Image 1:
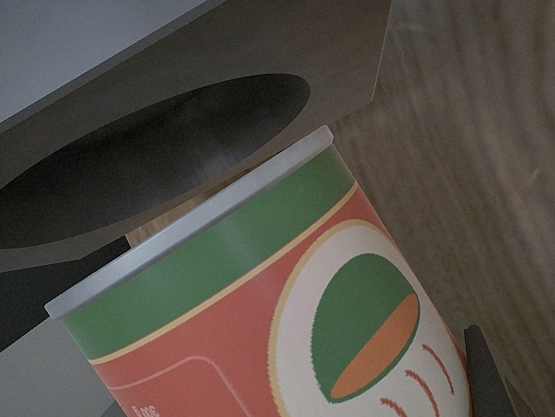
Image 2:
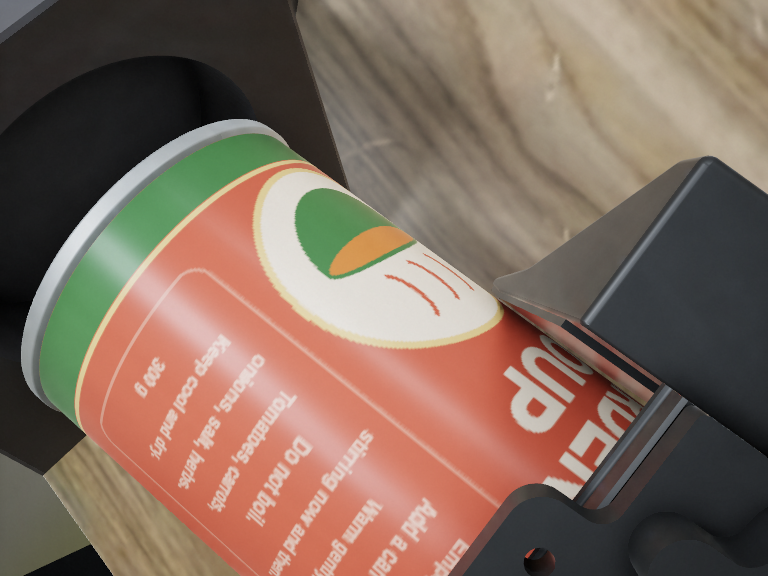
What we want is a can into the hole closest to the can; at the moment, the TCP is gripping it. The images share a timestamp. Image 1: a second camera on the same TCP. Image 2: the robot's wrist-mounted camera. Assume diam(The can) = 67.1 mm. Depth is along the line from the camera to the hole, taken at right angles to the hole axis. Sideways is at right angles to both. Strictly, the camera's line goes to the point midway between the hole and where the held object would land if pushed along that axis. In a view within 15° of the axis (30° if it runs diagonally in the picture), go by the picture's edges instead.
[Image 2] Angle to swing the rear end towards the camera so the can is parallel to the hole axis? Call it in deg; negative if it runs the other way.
+10
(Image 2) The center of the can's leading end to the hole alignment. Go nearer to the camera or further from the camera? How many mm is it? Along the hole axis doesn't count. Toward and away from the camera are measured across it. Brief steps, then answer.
Image 2: leading end at [168, 267], hole at [123, 221]
Image 1: leading end at [191, 210], hole at [158, 170]
Let g be the gap along the axis, d the offset away from image 2's camera, and s the offset downward in image 2
s ≈ 0.6 mm
In image 2 it looks 12.0 mm out along the axis: 0.76 g + 0.65 d = 12.0
In image 1 it looks 10.6 mm out along the axis: 0.97 g + 0.22 d + 0.1 s = 10.6
Solving: g = 9.1 mm, d = 7.8 mm
Final answer: nearer, 7.8 mm
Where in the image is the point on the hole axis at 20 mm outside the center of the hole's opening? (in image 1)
[202, 260]
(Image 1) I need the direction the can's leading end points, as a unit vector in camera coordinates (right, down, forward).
[-0.54, -0.84, -0.08]
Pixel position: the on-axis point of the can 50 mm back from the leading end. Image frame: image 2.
[364, 427]
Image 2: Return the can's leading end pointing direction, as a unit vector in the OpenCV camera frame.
[-0.77, -0.58, 0.25]
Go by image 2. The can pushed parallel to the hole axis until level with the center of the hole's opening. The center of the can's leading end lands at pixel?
[141, 242]
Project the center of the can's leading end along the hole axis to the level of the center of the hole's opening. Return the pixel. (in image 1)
[172, 173]
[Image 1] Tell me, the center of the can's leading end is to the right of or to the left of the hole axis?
right
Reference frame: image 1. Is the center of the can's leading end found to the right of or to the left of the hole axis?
right
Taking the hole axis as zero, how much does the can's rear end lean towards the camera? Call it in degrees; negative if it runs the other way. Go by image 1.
-8
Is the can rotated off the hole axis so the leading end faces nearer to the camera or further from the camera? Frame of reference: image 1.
nearer
